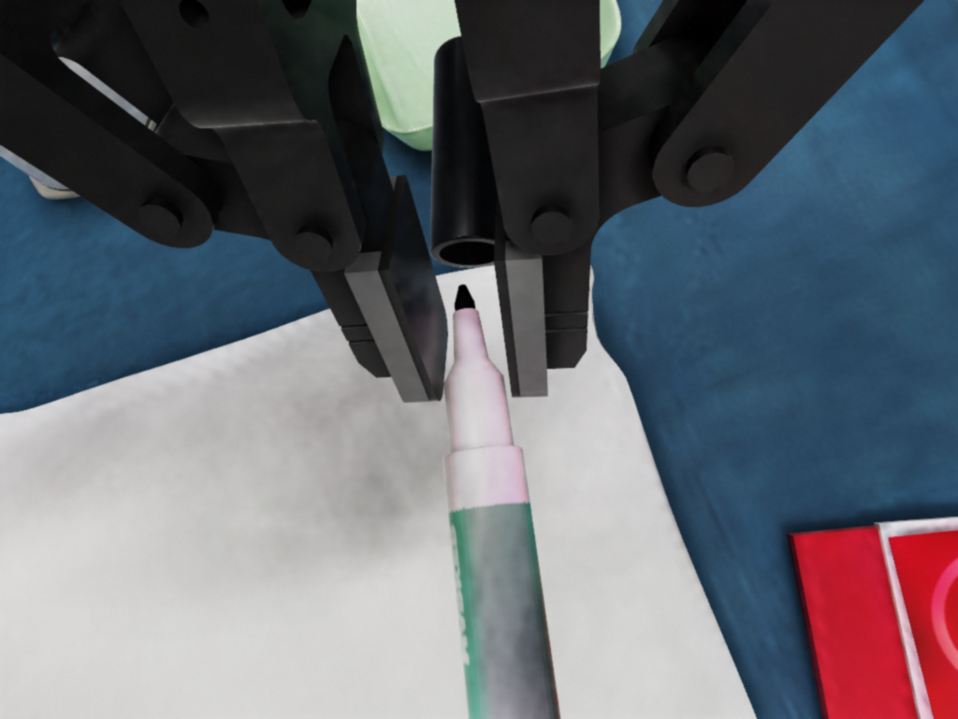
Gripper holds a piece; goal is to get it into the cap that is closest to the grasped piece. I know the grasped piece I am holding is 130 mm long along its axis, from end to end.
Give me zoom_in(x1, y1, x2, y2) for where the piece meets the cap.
zoom_in(340, 220, 570, 450)
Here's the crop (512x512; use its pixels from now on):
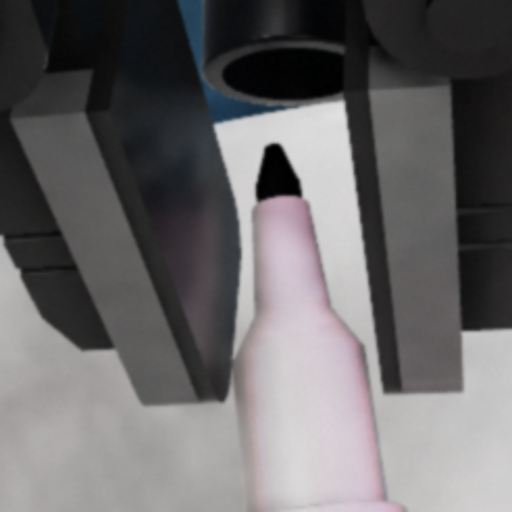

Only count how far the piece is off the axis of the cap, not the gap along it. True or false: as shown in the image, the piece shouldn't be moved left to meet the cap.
True

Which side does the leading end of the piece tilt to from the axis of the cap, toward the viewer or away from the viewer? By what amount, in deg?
away, 7°

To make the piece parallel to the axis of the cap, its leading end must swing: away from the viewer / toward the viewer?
toward

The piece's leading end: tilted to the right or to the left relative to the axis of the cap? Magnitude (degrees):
left, 6°

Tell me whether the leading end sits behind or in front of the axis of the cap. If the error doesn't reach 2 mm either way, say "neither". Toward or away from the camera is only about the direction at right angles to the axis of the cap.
behind

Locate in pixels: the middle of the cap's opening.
[293, 75]

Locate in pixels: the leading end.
[273, 147]

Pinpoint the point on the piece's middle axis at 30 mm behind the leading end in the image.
[312, 470]

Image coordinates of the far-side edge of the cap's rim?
[292, 100]

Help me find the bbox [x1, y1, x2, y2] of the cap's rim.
[221, 47, 363, 100]

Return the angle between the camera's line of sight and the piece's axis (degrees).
65°

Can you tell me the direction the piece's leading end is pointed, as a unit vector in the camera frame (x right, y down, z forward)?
[-0.12, -0.94, 0.31]

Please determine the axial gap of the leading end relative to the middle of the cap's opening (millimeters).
4.5 mm

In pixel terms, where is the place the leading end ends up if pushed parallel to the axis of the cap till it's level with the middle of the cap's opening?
[272, 100]

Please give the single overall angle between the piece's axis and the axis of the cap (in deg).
9°
